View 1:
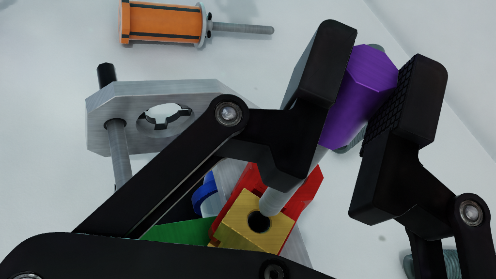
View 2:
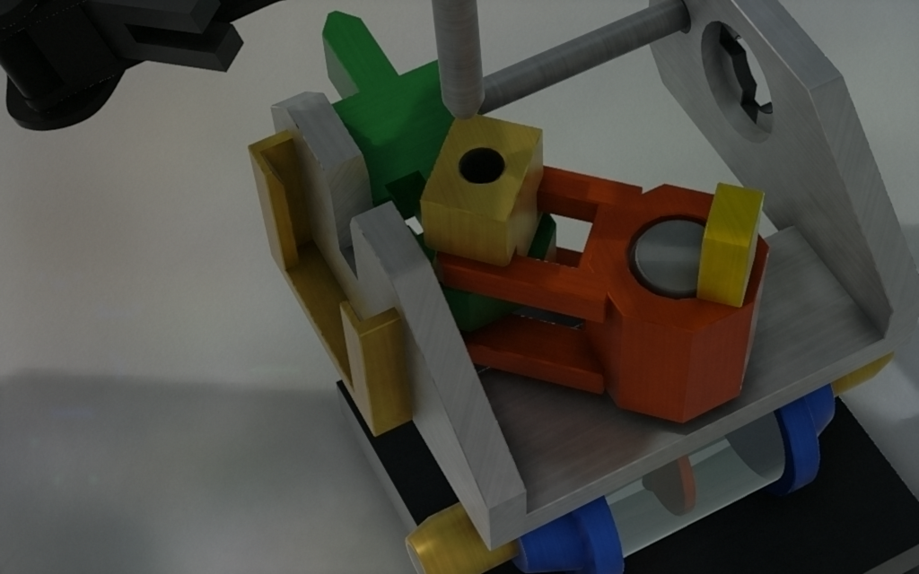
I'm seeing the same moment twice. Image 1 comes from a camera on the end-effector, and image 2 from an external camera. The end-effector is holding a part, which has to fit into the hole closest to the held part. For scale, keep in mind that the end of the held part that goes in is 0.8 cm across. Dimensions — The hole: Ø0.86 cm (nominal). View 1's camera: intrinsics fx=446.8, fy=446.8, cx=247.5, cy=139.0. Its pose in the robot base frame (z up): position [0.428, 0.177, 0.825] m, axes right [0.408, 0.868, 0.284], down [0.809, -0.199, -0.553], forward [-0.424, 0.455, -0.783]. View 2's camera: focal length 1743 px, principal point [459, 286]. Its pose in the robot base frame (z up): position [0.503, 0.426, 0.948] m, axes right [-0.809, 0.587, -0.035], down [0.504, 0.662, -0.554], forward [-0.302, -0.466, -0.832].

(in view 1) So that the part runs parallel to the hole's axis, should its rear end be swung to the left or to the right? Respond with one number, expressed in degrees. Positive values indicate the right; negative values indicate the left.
1.1
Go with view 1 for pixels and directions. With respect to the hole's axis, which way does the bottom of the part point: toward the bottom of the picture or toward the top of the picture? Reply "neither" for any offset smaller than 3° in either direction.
neither
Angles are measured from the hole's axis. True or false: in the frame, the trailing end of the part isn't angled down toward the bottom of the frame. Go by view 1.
False
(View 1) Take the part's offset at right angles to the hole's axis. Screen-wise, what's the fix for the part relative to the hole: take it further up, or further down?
Take it further up on the screen.
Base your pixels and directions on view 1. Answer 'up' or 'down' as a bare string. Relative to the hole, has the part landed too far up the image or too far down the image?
down
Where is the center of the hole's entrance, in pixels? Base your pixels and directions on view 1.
[259, 221]
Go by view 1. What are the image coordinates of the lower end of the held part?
[266, 210]
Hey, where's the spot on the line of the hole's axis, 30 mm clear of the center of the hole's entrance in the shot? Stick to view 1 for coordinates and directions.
[286, 184]
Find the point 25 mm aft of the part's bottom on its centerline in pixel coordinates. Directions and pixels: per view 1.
[290, 176]
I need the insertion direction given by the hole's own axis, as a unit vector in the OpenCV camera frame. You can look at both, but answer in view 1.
[-0.28, 0.55, 0.78]
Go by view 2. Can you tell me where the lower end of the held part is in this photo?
[464, 110]
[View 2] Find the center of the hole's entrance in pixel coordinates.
[481, 164]
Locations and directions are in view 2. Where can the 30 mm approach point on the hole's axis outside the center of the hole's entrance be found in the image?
[477, 64]
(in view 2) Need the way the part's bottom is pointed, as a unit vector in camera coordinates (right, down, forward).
[0.06, 0.56, 0.82]
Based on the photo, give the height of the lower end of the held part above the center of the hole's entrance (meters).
0.015
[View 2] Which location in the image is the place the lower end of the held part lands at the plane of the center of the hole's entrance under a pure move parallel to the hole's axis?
[467, 158]
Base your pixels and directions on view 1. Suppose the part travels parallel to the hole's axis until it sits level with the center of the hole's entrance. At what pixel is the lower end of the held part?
[253, 226]
